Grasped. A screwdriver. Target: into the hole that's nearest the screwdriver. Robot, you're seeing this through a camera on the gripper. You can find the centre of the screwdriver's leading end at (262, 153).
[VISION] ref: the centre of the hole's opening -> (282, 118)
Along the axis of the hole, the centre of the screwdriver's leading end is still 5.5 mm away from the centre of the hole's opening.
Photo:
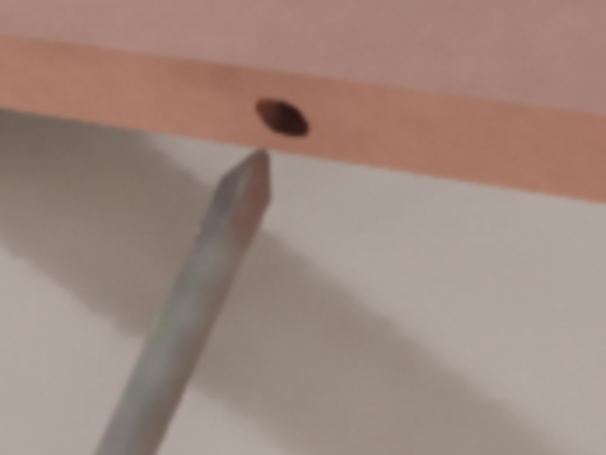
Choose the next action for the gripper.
Swing the screwdriver's back end 3° left and 15° farther from the camera, pivoting on its leading end. Move the screwdriver 2.0 mm farther from the camera. Then push it straight in.
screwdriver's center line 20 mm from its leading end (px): (196, 296)
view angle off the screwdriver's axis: 48°
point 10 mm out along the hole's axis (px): (240, 197)
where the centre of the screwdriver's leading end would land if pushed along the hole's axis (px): (285, 108)
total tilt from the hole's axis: 15°
